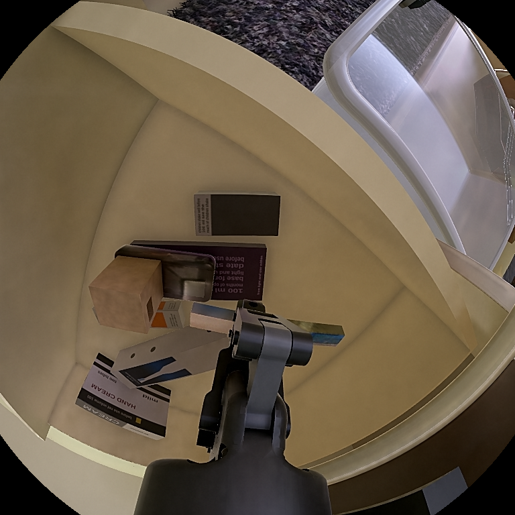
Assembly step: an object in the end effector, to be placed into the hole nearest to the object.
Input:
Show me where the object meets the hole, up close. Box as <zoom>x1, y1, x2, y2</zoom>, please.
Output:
<zoom>130, 230, 280, 380</zoom>
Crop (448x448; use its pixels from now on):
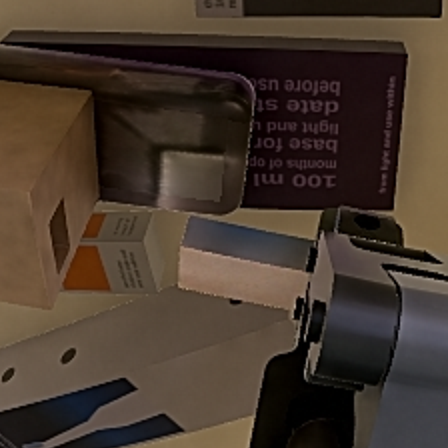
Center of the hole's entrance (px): x=60, y=236
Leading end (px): x=183, y=251
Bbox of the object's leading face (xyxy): [177, 213, 189, 288]
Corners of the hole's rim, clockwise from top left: x=62, y=195, x=70, y=247, x=58, y=276, x=48, y=223
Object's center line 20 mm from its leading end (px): x=255, y=266
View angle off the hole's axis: 72°
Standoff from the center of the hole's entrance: 35.6 mm
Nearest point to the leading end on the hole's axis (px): x=183, y=251
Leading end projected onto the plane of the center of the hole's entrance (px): x=59, y=236
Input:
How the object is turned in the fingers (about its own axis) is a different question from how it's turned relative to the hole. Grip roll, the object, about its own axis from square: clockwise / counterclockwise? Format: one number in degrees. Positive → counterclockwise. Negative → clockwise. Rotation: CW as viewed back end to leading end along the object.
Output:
11
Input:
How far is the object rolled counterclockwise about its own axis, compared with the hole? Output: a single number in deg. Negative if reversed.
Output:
9
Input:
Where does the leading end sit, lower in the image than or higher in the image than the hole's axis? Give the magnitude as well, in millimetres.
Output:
Higher, 0.1 mm
